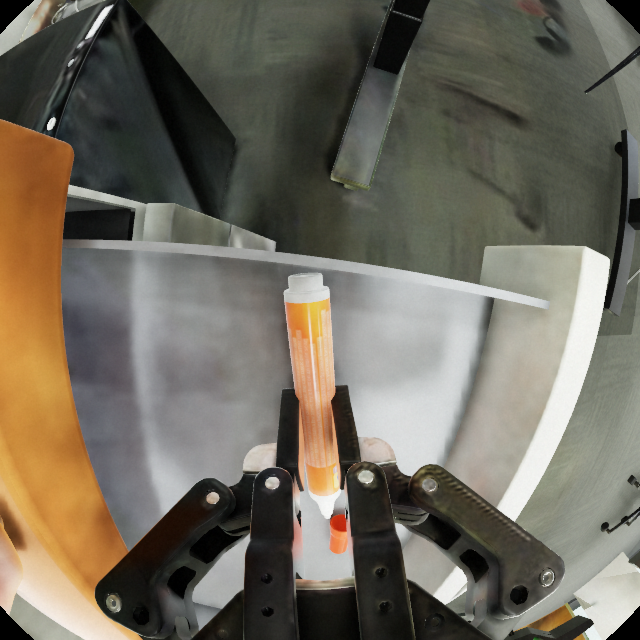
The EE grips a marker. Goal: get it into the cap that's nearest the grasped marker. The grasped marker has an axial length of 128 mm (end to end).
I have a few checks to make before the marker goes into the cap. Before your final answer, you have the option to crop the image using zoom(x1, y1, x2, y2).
zoom(260, 470, 360, 570)
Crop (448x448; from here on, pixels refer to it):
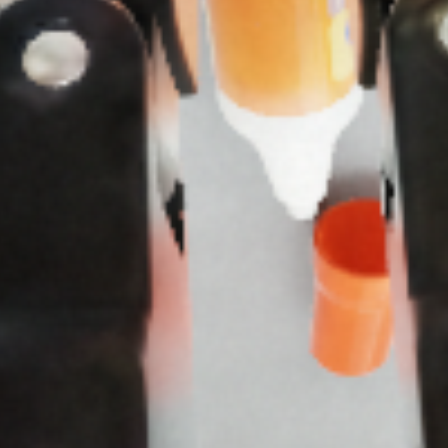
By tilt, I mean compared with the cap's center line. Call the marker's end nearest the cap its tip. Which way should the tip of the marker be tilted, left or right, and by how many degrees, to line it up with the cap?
Left, 7 degrees
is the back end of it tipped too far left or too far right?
left
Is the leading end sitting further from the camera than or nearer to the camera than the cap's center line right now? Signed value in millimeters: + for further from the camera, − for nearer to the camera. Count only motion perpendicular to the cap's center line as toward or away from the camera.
-5.2
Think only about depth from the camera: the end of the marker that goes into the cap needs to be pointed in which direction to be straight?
Toward the camera
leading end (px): (302, 211)
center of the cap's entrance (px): (369, 237)
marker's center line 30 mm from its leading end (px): (287, 55)
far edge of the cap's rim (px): (373, 203)
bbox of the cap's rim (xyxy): [320, 202, 418, 273]
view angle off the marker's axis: 36°
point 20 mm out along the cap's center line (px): (386, 139)
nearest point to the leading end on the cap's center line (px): (377, 189)
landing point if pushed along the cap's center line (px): (296, 259)
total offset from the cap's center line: 10.2 mm
